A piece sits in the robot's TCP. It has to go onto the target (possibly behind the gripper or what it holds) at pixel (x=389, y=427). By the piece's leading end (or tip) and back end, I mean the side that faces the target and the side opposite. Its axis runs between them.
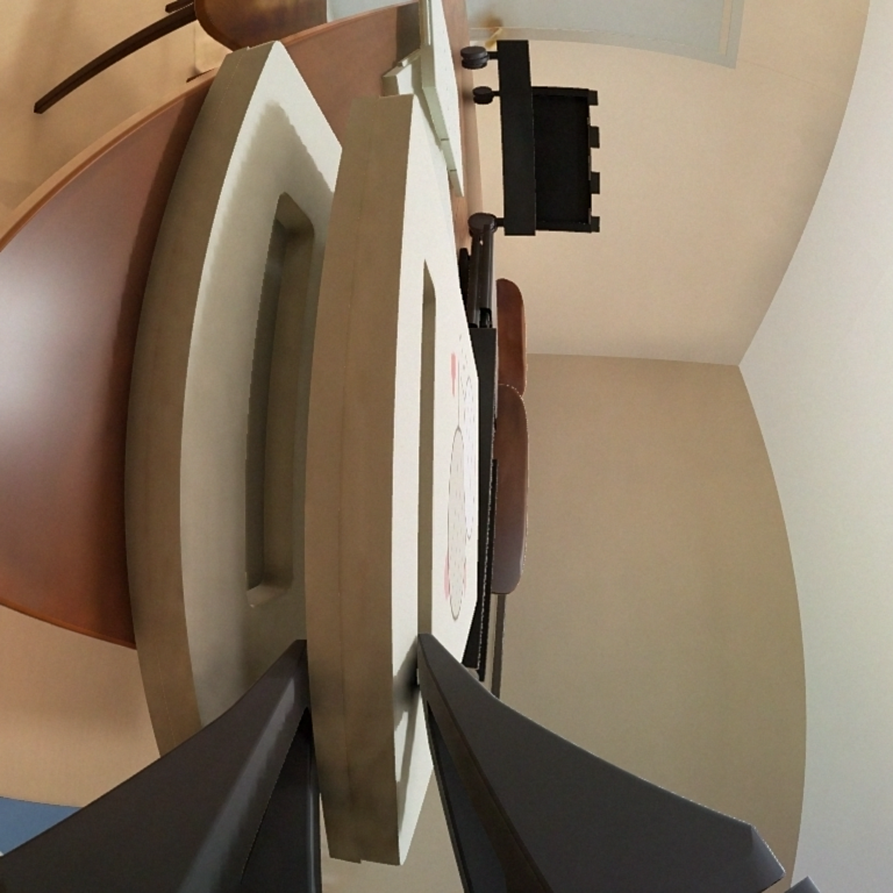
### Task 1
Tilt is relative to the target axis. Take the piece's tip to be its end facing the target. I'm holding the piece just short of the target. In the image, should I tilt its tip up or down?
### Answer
Up
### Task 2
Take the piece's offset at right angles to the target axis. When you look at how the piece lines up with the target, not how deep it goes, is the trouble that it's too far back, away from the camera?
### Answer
Yes
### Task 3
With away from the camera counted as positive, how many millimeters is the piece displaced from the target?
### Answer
8.9 mm
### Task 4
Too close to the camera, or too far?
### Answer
Too far.
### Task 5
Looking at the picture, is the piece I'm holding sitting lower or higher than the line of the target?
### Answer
lower
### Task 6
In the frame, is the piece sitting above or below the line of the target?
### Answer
Below
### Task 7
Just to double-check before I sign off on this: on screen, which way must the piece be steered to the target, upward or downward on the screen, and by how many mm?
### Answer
Upward, 25.2 mm
